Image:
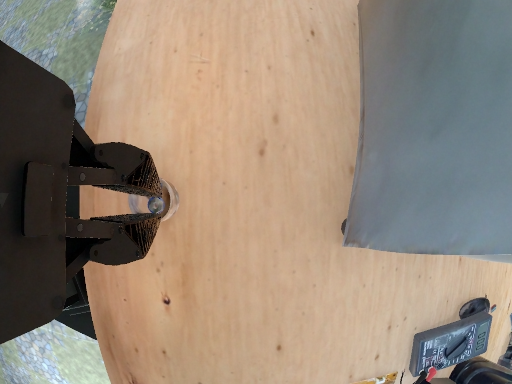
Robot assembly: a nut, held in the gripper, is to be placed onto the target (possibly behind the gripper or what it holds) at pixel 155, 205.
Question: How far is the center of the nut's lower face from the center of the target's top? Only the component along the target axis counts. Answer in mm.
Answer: Hard to tell at this size: probably 1 to 25 mm. A closer look would help.
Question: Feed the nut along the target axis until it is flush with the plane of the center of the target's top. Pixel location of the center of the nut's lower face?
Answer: (163, 205)
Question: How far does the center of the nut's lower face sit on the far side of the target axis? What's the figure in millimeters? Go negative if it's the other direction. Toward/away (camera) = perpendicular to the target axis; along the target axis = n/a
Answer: -8.5
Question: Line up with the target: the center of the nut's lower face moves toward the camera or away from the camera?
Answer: Away
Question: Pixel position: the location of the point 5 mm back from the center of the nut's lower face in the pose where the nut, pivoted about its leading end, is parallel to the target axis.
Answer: (155, 205)
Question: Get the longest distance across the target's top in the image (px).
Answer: 17
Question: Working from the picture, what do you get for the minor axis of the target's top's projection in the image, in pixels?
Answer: 16
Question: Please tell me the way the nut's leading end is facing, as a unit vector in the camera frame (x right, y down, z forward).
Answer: [-0.07, 0.06, 1.00]
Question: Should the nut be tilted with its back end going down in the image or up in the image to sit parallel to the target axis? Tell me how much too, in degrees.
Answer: Can't tell exactly from this view: somewhere between 5 degrees up and 38 degrees down. I'd look again from closer, or from another side.
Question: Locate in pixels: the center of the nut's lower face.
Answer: (157, 205)
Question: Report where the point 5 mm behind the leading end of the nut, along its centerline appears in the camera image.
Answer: (155, 205)
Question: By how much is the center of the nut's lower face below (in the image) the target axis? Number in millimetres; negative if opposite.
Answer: 0.3
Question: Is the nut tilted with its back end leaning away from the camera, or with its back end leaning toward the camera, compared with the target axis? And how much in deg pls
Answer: Can't tell exactly from this view: somewhere between 14 degrees toward and 33 degrees away. I'd look again from closer, or from another side.
